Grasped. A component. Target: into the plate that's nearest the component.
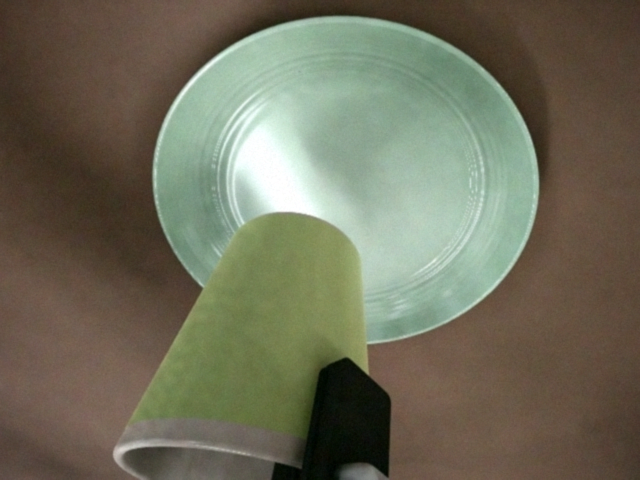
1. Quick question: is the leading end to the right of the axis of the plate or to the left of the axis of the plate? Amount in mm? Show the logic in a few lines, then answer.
Leading end at (296, 256), plate at (337, 226)
Gap along the axis ≈ 41.3 mm
Pushed straight in, it lands at (307, 205)
Its miss has a component of 32.5 px to the left
Scale that way ≈ 1.89 px/mm
Offset = 32.5 / 1.89 = 17.2 mm
Final answer: left, 17.2 mm

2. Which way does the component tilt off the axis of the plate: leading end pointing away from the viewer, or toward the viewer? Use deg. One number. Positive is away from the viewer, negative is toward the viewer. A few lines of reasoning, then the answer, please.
Leading end at (296, 256)
50 mm back along its center line: (272, 361)
If it were straight, that would be at (276, 348)
The difference has a component of 14.9 px away from the viewer
At about 1.74 px/mm, that's 14.9 / 1.74 = 8.6 mm
Its rear end leans asin(8.6 / 50) = 10° that way, so its leading end points toward the viewer
Final answer: -10

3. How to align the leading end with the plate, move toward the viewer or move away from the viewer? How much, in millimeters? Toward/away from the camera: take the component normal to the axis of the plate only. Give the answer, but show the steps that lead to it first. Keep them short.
Leading end at (296, 256), plate at (337, 226)
Gap along the axis ≈ 41.3 mm
Pushed straight in, it lands at (307, 205)
Its miss has a component of 15.8 px toward the viewer
Scale that way ≈ 1.56 px/mm
Offset = 15.8 / 1.56 = 10.1 mm
Final answer: away, 10.1 mm

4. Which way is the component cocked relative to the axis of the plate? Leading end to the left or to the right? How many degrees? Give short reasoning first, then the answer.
Leading end at (296, 256)
50 mm back along its center line: (272, 361)
If it were straight, that would be at (276, 348)
The difference has a component of 3.1 px to the left
At about 2.86 px/mm, that's 3.1 / 2.86 = 1.1 mm
Its rear end leans asin(1.1 / 50) = 1° that way, so its leading end points to the right
Final answer: right, 1°
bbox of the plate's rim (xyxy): [158, 25, 532, 342]
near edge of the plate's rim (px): (374, 25)
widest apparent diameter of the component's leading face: 126 px
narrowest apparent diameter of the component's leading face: 81 px
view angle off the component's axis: 51°
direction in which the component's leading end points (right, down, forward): [0.13, -0.73, 0.67]
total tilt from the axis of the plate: 10°
